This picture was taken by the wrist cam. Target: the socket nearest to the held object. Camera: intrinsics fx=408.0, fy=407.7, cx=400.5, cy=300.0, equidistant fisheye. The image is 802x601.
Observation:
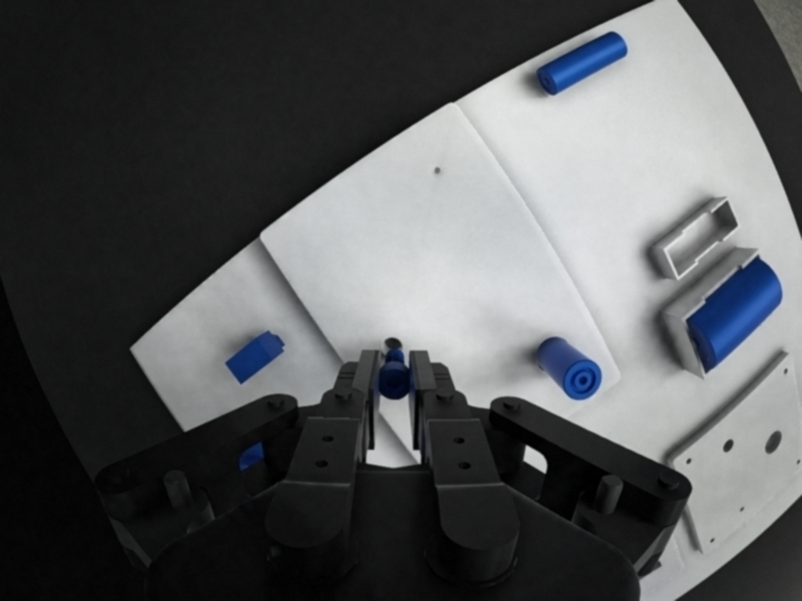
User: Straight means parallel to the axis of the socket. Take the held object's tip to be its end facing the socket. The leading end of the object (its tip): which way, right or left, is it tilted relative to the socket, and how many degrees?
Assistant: Left, 4°

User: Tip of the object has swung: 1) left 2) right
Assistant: 1

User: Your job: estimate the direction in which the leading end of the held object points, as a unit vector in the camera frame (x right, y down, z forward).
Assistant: [-0.01, -0.22, 0.98]

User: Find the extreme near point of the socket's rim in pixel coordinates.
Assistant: (394, 338)

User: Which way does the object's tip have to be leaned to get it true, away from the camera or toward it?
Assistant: Away

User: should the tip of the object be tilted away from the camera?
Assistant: yes

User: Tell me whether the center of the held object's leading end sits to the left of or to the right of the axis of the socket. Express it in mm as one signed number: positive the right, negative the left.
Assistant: +2.3

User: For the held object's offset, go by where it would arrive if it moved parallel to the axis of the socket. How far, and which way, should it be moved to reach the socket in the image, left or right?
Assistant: 2.3 mm left

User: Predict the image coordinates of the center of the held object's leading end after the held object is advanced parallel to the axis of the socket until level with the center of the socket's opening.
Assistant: (395, 355)

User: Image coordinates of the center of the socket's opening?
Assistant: (392, 347)

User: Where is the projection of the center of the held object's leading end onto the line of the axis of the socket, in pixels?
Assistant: (391, 349)

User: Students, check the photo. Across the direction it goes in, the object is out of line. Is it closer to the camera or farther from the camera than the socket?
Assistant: Farther

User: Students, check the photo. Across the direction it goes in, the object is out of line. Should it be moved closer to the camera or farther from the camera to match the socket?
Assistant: Closer

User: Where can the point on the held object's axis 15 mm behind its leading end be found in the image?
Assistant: (394, 370)

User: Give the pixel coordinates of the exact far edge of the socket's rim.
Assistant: (389, 357)

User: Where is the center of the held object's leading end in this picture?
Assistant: (394, 357)
